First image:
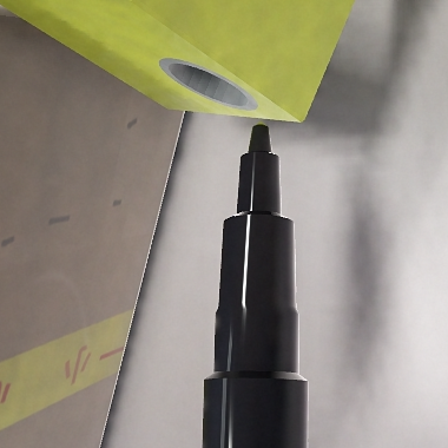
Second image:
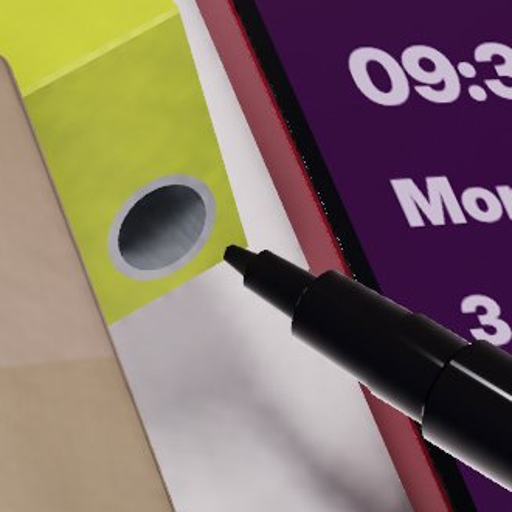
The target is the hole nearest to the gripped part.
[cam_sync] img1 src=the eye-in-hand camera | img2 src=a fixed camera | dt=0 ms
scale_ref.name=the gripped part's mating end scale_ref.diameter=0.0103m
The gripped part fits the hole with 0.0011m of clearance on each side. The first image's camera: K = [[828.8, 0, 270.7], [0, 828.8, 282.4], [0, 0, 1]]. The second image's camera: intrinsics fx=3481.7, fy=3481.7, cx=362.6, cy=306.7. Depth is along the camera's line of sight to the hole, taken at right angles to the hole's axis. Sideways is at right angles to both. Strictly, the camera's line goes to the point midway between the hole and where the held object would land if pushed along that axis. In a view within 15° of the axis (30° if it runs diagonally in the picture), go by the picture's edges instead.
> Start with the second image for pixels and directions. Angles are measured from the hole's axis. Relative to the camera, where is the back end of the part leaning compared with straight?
Away from the camera
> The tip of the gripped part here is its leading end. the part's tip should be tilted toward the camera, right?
no
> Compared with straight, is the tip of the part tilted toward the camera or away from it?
The tip is tilted 17.9° toward the camera.
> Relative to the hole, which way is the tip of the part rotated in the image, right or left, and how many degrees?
Left, 13.7 degrees
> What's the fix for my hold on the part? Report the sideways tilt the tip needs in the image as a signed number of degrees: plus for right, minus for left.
13.7°
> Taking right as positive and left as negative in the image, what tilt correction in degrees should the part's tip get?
13.7°
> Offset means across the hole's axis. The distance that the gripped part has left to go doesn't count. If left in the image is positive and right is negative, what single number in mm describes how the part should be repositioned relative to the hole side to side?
+3.7 mm
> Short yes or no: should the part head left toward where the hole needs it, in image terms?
Yes
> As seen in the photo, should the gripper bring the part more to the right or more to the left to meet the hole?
It should bring it more to the left.
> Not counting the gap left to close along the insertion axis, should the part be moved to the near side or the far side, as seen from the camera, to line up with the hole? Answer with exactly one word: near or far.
near
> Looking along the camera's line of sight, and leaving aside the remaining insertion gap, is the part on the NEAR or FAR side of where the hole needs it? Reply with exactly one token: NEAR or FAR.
FAR
